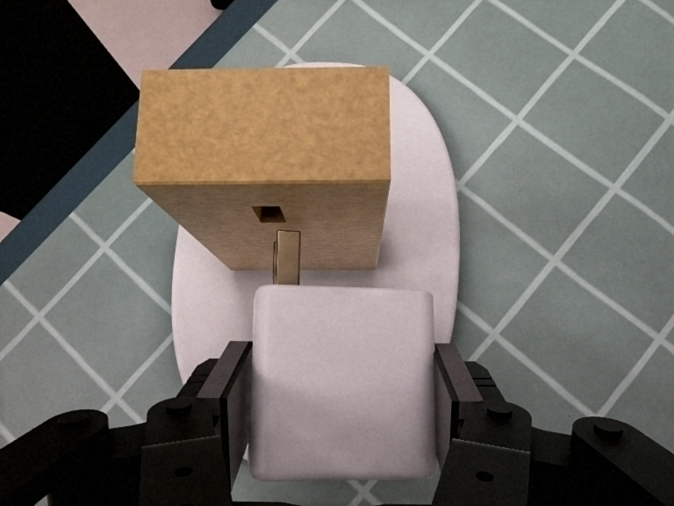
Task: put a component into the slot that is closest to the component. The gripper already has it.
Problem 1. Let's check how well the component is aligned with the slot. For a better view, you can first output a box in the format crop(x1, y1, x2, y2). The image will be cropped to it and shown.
crop(150, 160, 420, 430)
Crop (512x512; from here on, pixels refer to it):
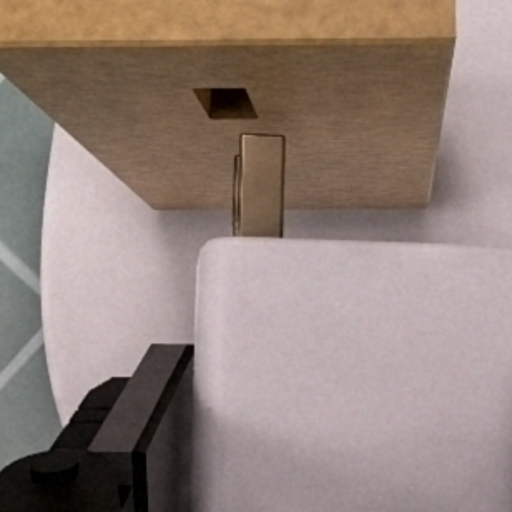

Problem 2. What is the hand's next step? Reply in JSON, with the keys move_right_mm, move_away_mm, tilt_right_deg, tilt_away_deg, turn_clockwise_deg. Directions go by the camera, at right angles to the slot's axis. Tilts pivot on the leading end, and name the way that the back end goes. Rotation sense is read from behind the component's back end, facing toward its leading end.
{"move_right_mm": -4.6, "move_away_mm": -8.5, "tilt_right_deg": 0, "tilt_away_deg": 0, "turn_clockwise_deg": -12}

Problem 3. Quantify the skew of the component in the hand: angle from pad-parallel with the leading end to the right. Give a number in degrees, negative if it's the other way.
0

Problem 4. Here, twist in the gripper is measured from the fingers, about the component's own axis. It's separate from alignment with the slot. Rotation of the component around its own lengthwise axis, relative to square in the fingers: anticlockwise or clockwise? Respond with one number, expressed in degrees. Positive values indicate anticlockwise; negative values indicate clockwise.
-11

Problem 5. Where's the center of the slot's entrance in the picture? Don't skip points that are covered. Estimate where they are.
[226, 104]

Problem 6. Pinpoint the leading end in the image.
[259, 145]

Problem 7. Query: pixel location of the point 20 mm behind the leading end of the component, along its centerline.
[255, 284]

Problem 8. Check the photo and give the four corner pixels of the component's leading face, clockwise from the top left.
[240, 131], [286, 134], [276, 158], [234, 156]

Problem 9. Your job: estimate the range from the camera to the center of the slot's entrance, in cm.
15.0 cm

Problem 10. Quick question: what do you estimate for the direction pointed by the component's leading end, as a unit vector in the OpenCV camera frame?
[0.01, -0.98, 0.22]

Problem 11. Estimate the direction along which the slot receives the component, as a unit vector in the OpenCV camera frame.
[0.00, -0.98, 0.22]

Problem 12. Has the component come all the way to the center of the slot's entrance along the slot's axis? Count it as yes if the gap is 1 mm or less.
No

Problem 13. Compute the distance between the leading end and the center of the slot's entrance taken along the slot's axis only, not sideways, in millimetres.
3.5

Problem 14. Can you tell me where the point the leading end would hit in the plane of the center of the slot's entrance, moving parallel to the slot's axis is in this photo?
[259, 122]

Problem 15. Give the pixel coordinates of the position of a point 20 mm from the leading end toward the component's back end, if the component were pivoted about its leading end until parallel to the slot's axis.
[255, 284]
